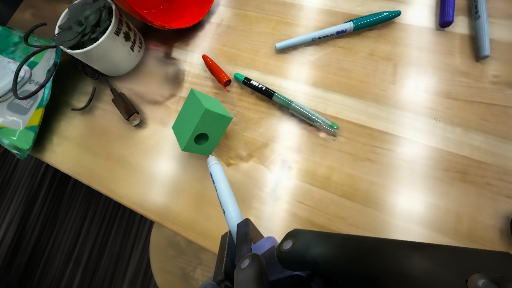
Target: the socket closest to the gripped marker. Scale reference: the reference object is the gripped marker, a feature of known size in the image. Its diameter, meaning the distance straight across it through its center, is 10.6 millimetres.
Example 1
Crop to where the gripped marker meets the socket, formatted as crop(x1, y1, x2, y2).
crop(150, 100, 250, 200)
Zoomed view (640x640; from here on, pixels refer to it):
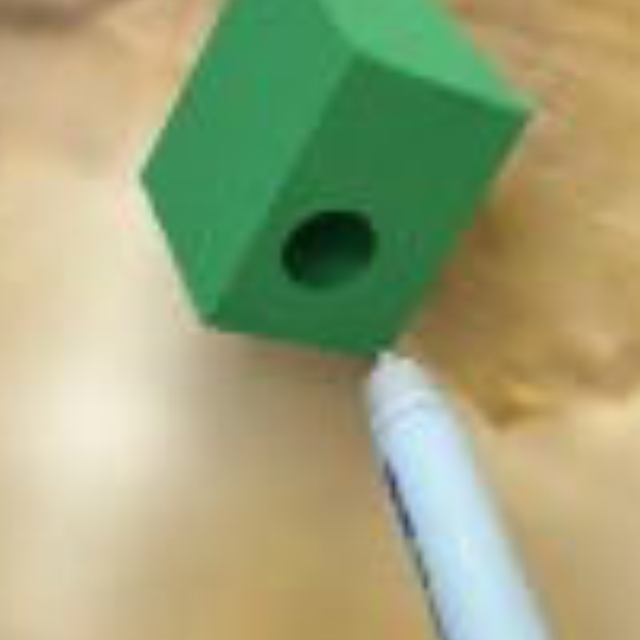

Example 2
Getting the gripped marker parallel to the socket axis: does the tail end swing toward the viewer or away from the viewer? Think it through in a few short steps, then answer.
If it were straight, the gripped marker would be seen about 44° from end-on
It's seen about 41° from end-on
Its tail end leans 44 - 41 = 3° toward the viewer, so its leading end points away from the viewer
Answer: Away

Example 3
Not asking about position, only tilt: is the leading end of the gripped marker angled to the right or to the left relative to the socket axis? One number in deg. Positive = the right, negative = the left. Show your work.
Leading end at (383, 352)
30 mm back along its center line: (443, 509)
If it were straight, that would be at (471, 508)
The difference has a component of 24.3 px to the left
At about 8.83 px/mm, that's 24.3 / 8.83 = 2.8 mm
Its tail end leans asin(2.8 / 30) = 5° that way, so its leading end points to the right
Answer: 5

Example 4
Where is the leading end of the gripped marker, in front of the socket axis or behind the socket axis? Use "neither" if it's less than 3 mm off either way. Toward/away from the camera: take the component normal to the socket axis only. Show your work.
Leading end at (383, 352), socket at (329, 250)
Gap along the axis ≈ 21.0 mm
Pushed straight in, it lands at (333, 262)
Its miss has a component of 11.5 px away from the viewer
Scale that way ≈ 5.48 px/mm
Offset = 11.5 / 5.48 = 2.1 mm
Answer: neither

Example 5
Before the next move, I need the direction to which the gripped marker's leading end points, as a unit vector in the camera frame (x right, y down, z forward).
[-0.39, -0.57, 0.72]

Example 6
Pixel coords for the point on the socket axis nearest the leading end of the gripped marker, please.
(380, 340)

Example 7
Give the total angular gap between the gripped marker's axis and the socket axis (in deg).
7°
